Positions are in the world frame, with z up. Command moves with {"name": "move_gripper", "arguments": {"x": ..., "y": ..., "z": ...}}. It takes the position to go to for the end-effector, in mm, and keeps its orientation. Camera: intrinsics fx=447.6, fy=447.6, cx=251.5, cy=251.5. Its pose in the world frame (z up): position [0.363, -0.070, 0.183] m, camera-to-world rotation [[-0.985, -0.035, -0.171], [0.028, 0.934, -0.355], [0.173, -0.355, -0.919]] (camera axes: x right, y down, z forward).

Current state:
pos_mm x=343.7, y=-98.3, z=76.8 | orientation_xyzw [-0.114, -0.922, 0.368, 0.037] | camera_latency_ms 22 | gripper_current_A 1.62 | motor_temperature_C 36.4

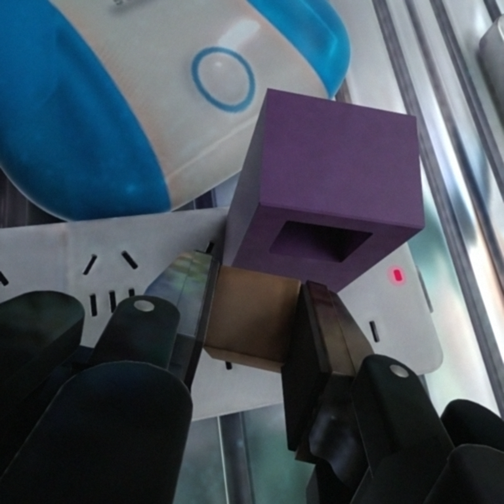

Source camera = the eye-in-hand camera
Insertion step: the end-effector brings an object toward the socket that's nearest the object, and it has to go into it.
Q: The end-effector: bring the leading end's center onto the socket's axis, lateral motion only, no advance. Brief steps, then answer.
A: Now at x=343.7, y=-98.3, z=76.8
Move by x=-11.9, y=1.2, z=7.9
x: 343.7 - 11.9 = 331.8
y: -98.3 + 1.2 = -97.1
z: 76.8 + 7.9 = 84.7
=> {"name": "move_gripper", "arguments": {"x": 331.8, "y": -97.1, "z": 84.7}}
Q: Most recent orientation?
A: [-0.114, -0.922, 0.368, 0.037]
